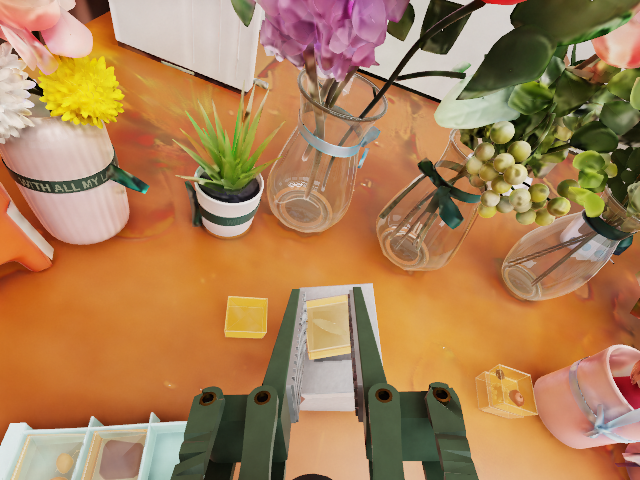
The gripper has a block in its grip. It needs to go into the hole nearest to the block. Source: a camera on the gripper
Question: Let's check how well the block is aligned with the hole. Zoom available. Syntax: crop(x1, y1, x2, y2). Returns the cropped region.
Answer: crop(280, 280, 420, 420)
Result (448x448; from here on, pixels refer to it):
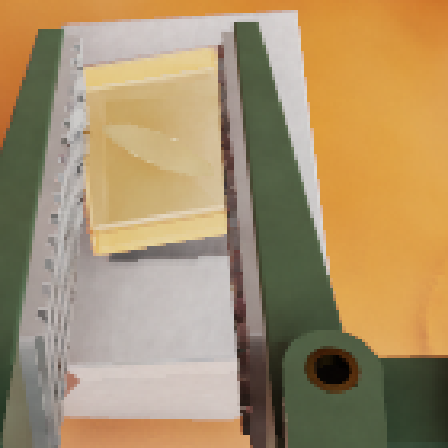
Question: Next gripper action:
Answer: Twist the block 6° clockwise, as seen from its rear end. Move the block 4 mm to the right and 1 mm toward the bottom of the picture. Then guide it straight in.
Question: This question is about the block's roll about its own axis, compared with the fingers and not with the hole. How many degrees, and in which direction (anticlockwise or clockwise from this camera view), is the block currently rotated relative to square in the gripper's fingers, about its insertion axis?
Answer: 8°, anticlockwise
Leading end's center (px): (159, 158)
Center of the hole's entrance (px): (183, 166)
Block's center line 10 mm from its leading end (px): (156, 143)
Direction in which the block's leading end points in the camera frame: [0.07, 0.50, 0.86]
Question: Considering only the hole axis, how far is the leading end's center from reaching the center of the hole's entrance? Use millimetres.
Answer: Can't tell exactly when looking along the axis: about 0 to 7 mm. A side view would help.
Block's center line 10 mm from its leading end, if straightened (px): (156, 144)
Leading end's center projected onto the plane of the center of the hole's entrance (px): (159, 159)
